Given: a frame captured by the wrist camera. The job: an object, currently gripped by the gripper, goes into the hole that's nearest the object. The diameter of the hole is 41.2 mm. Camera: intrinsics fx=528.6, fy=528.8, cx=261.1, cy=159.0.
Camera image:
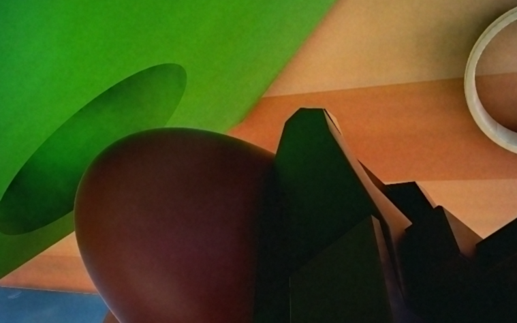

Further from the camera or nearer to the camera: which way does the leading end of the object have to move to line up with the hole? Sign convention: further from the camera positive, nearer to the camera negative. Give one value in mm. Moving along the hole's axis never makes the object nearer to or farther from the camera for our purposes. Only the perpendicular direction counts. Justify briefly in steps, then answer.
Leading end at (90, 163), hole at (101, 151)
Gap along the axis ≈ 3.1 mm
Pushed straight in, it lands at (77, 149)
Its miss has a component of 17.1 px nearer to the camera
Scale that way ≈ 1.93 px/mm
Offset = 17.1 / 1.93 = 8.9 mm
So: 8.9

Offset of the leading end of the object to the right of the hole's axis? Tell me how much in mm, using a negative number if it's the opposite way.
-2.6

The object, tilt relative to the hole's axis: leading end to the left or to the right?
left

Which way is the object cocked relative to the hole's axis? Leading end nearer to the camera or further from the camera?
nearer
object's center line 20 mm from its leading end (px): (193, 233)
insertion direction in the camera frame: [-0.71, -0.70, 0.09]
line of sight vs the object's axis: 87°
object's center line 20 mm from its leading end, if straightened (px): (178, 254)
